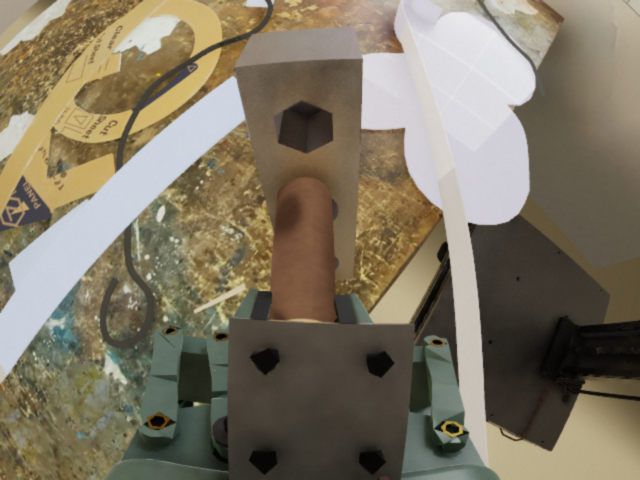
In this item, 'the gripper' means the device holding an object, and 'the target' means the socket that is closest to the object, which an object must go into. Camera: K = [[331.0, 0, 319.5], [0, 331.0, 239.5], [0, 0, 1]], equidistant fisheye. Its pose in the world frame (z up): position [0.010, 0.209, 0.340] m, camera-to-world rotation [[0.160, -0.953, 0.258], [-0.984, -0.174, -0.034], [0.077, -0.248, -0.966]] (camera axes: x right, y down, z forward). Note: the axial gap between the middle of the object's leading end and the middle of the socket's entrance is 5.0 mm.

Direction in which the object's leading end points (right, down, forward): [-0.01, -0.82, 0.57]
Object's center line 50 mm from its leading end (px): (303, 260)
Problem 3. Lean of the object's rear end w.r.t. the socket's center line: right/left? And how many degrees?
Right, 1°
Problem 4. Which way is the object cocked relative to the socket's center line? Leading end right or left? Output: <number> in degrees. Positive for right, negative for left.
-1
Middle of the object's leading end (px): (304, 193)
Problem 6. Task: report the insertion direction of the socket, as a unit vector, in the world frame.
[0.92, 0.12, -0.37]
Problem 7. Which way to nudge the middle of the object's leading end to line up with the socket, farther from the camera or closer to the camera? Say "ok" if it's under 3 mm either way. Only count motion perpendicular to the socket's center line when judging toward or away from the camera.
Farther
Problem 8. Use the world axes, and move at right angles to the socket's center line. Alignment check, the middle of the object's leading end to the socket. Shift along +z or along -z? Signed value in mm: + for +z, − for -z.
-20.6
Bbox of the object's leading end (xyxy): [279, 175, 329, 209]
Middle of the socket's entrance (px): (312, 210)
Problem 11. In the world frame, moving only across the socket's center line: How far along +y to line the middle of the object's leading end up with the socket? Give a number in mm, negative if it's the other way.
-7.6
